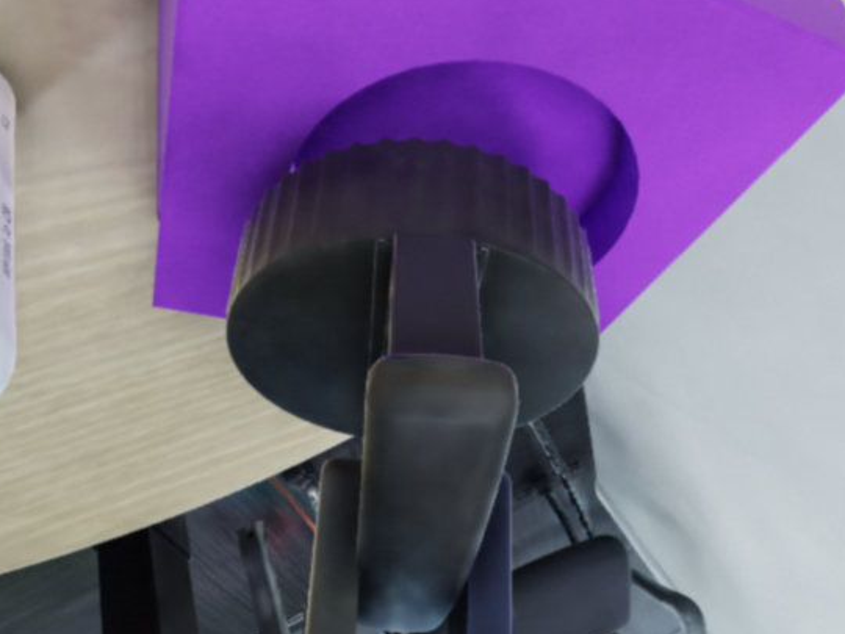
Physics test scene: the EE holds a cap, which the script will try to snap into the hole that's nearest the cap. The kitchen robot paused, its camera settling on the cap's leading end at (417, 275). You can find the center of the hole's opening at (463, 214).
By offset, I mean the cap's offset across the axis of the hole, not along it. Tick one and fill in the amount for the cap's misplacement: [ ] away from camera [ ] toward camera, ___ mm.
Away from camera, 4.0 mm
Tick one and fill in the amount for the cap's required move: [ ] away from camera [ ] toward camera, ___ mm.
Toward camera, 4.0 mm
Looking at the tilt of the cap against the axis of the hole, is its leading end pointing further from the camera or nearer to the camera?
Further
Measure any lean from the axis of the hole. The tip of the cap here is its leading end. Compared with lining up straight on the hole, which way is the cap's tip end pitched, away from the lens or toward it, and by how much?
Away from the lens, 1.8°
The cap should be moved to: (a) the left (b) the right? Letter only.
b
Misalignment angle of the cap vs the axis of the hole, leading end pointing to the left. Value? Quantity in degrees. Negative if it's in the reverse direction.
-3.4
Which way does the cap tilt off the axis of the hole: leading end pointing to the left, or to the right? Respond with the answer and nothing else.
Right
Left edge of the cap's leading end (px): (248, 280)
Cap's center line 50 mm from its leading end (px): (409, 510)
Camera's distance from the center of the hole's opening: 14.7 cm
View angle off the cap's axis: 49.5°
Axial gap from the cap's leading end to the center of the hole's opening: 11.9 mm
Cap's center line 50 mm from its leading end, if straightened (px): (428, 513)
